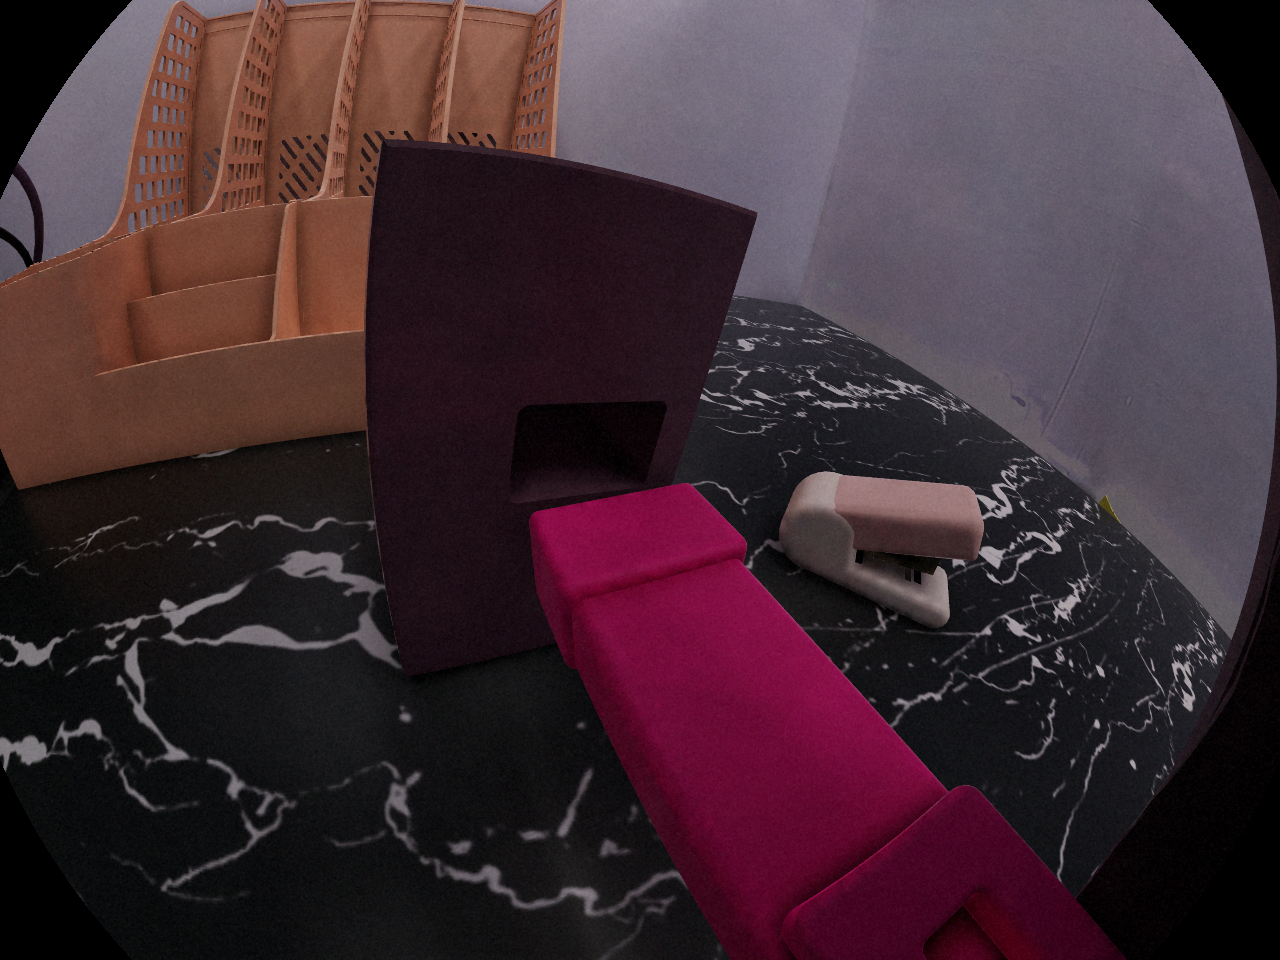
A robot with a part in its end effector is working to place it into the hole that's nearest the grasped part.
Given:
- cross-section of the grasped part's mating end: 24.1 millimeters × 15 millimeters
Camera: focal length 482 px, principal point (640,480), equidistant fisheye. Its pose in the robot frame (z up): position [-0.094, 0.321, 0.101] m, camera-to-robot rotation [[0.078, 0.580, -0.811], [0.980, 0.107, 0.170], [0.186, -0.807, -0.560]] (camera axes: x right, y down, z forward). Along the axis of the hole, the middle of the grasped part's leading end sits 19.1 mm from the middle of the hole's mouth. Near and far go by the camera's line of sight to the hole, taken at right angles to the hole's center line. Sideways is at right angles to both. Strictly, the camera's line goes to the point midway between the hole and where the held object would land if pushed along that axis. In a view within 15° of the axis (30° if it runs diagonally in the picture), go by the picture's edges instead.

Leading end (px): (611,536)
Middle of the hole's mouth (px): (589,451)
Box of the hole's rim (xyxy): [507, 401, 669, 504]
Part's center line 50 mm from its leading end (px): (829,857)
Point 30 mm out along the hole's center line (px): (684,571)
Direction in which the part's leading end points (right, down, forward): [-0.41, -0.49, 0.77]
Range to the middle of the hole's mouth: 8.4 cm
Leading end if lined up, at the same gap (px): (643,520)
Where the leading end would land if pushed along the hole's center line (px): (561,463)
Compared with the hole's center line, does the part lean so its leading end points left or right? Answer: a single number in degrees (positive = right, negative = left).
1
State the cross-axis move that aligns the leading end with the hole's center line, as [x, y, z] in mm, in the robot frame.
[-2.2, 4.6, 1.7]
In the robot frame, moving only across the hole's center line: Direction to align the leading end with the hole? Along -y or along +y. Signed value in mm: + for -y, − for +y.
-4.6
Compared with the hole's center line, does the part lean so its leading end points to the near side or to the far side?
Far side
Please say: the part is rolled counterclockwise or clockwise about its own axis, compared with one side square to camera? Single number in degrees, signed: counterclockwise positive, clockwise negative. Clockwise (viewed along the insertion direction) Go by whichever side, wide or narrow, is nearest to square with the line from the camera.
-26
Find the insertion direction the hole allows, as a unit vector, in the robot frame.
[-0.90, -0.43, 0.00]
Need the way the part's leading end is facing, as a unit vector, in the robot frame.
[-0.94, -0.32, -0.12]
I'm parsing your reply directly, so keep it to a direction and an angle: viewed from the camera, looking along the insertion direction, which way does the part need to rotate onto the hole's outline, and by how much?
clockwise 9°
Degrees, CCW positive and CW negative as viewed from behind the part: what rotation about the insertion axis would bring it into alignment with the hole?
-9°
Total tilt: 9 degrees
